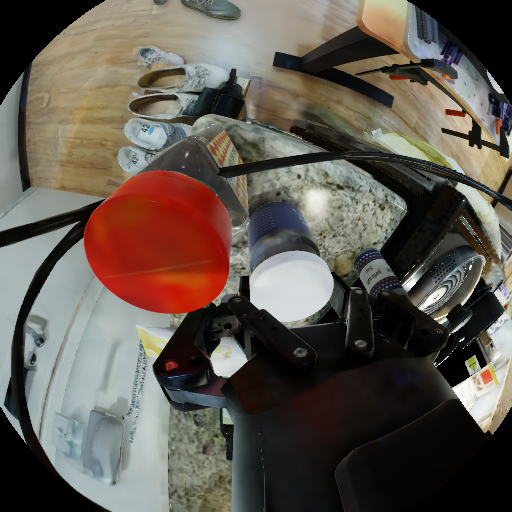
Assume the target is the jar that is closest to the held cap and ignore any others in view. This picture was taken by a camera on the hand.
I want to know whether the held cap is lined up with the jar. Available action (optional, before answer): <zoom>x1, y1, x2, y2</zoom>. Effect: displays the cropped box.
<zoom>230, 200, 370, 340</zoom>
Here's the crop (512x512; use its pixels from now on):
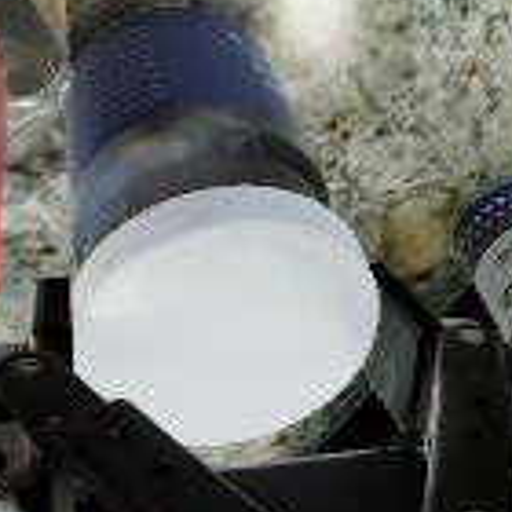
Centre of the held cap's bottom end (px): (220, 313)
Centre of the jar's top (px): (214, 283)
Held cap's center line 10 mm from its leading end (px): (227, 346)
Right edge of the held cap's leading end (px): (367, 274)
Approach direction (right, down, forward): [-0.07, -0.65, 0.76]
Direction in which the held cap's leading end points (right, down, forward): [-0.03, -0.57, 0.82]
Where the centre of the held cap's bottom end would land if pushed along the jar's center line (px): (210, 273)
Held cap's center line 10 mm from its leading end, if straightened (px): (229, 349)
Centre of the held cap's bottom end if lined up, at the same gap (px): (224, 323)
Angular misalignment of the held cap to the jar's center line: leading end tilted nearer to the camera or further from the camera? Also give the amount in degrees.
Further, 7 degrees
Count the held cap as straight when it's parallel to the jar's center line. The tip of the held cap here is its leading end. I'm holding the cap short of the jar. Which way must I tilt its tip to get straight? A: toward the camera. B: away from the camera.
A
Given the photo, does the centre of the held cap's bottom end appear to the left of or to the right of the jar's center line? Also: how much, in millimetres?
0 mm
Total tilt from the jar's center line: 7 degrees
